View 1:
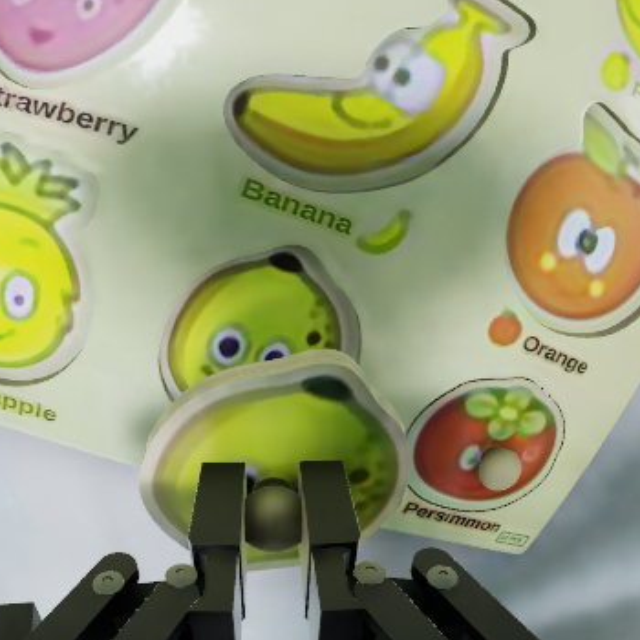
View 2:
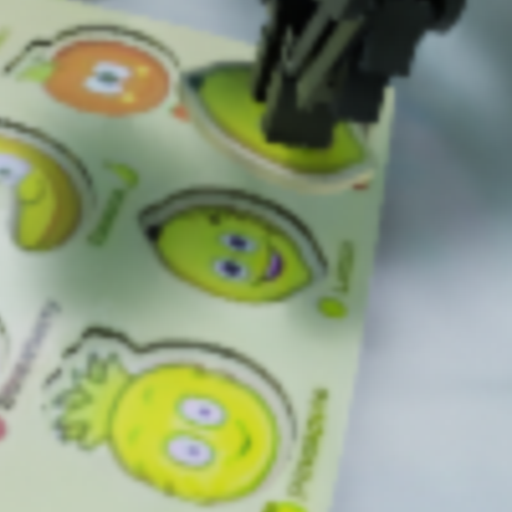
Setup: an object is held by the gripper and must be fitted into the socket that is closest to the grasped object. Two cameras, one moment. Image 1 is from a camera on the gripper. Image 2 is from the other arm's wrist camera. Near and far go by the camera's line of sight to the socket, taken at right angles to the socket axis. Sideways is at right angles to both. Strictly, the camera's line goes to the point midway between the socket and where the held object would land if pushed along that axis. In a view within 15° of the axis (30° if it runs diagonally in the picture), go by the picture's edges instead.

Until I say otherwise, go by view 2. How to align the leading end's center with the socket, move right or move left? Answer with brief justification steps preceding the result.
Leading end at [275, 128], socket at [234, 241]
Gap along the axis ≈ 42.1 mm
Pushed straight in, it lands at [245, 241]
Its miss has a component of 10.3 px right
Scale that way ≈ 3.36 px/mm
Offset = 10.3 / 3.36 = 3.1 mm
So: left

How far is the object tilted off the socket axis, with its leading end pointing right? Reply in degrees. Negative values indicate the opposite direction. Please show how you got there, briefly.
Leading end at [275, 128]
10 mm back along its center line: [289, 100]
If it were straight, that would be at [283, 98]
The difference has a component of 6.5 px right
At about 3.81 px/mm, that's 6.5 / 3.81 = 1.7 mm
Its back end leans asin(1.7 / 10) = 10° that way, so its leading end points left
So: -10
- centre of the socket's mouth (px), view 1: [261, 358]
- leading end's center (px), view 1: [274, 474]
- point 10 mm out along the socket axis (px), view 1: [263, 377]
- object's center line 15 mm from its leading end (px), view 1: [275, 539]
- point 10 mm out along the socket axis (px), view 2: [241, 216]
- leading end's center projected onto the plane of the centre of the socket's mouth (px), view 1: [261, 370]

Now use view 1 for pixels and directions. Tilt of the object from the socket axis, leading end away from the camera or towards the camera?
towards

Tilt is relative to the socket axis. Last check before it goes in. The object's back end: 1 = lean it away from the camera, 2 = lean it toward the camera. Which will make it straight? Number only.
2
